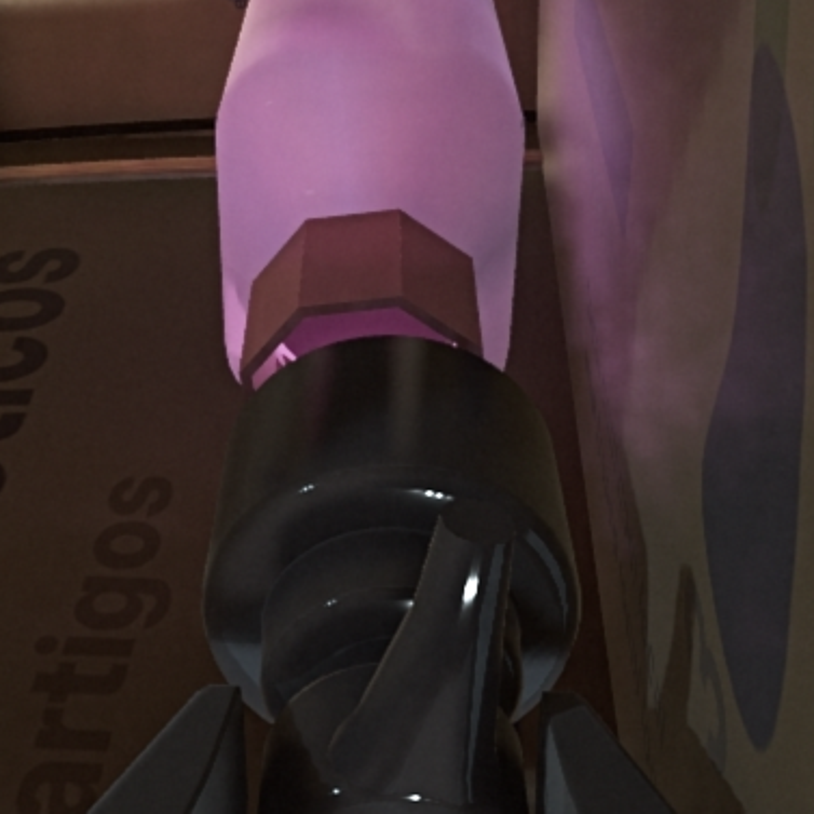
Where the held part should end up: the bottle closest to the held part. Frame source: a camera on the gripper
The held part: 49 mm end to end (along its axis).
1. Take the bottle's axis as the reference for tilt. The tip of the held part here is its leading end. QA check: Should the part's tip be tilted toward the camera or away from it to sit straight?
The tip should be tilted 4° toward the camera.
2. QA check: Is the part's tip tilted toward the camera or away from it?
The tip is tilted 4° away from the camera.
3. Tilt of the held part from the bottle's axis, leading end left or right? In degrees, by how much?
0°
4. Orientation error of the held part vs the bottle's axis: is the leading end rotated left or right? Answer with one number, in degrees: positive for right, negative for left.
0
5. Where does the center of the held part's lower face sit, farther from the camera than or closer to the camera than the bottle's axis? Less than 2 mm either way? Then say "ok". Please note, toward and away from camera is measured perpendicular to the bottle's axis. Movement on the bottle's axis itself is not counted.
ok
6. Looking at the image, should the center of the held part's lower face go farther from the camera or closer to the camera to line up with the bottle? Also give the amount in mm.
0.5 mm closer
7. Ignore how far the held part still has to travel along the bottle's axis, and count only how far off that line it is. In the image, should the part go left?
Yes
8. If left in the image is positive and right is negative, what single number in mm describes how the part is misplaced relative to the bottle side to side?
-2.5 mm
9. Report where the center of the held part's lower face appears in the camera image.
(389, 476)
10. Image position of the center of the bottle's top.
(366, 402)
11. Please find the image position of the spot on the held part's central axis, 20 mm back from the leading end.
(390, 609)
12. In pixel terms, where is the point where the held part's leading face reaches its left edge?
(224, 476)
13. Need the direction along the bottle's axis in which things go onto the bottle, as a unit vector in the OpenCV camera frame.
[0.01, -0.49, 0.87]
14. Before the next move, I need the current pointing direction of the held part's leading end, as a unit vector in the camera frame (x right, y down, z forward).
[0.01, -0.43, 0.90]
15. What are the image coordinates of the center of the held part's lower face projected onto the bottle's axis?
(365, 472)
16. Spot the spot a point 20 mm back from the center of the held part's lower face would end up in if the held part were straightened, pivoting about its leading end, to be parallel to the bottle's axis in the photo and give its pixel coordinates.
(391, 618)
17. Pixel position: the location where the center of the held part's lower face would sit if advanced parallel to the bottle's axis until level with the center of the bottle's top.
(388, 406)
